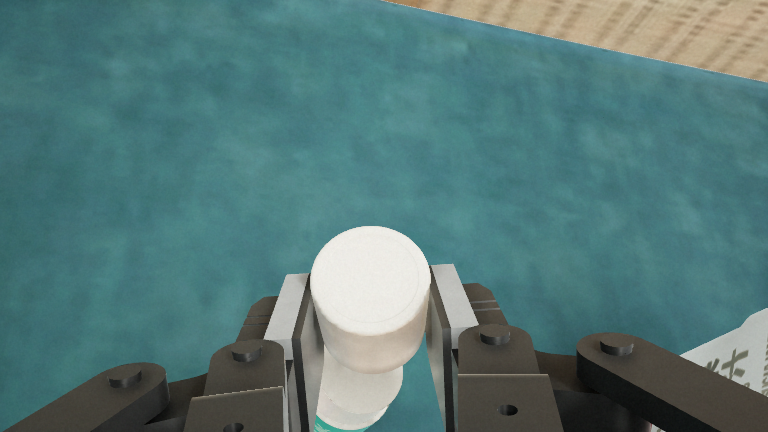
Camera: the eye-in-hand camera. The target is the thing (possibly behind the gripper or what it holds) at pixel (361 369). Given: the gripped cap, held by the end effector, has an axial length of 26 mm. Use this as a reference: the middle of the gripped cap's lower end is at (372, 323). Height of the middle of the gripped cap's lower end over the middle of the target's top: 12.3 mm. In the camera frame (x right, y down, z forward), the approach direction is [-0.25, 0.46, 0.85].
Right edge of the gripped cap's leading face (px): (425, 322)
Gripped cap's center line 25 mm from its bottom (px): (370, 279)
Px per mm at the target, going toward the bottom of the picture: 3.9
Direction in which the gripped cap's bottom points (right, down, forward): [0.01, 0.51, 0.86]
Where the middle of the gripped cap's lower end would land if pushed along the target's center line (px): (361, 338)
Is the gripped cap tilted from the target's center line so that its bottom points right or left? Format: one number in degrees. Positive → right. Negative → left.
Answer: 14.9
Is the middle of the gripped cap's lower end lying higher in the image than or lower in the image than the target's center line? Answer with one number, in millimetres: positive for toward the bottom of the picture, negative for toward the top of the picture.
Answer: -7.8
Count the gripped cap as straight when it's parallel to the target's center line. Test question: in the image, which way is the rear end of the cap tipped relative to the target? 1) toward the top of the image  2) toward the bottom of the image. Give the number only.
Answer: 1
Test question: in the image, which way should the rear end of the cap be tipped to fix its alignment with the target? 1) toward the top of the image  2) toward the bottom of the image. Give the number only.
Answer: 2
